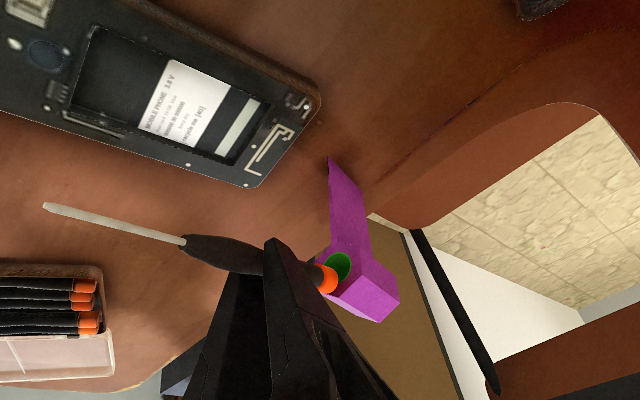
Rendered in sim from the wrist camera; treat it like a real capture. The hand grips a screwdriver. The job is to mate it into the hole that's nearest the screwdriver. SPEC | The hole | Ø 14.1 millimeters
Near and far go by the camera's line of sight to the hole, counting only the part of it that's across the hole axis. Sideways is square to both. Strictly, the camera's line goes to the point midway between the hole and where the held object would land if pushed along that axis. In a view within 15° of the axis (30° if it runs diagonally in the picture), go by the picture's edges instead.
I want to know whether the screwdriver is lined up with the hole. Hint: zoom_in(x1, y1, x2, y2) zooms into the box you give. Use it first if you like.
zoom_in(280, 220, 390, 330)
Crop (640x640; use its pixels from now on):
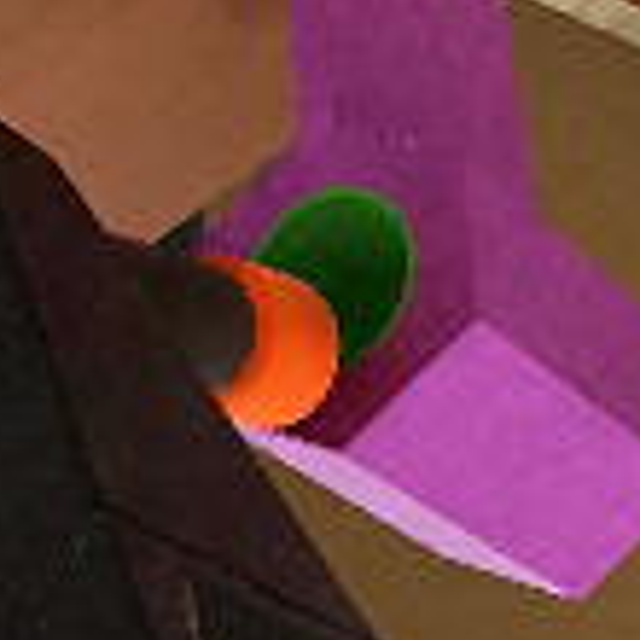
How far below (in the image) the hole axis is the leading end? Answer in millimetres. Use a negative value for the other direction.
+6.6
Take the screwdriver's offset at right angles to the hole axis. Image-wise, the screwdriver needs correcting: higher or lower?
Higher
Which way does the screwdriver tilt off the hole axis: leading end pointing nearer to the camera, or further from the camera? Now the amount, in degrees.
further, 12 degrees
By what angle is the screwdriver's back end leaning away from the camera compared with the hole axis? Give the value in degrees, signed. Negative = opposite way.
-12
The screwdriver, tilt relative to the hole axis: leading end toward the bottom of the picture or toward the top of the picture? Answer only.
up
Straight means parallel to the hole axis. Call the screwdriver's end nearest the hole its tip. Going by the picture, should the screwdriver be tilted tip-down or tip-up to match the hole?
tip-down
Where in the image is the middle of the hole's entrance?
(327, 280)
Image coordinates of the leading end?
(277, 352)
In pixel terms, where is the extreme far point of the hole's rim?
(268, 242)
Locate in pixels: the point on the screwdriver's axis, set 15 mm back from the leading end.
(178, 326)
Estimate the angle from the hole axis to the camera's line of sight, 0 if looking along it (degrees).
39 degrees
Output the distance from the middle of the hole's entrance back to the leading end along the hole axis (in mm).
3.4 mm
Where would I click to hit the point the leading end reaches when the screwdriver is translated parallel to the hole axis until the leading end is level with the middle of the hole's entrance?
(300, 367)
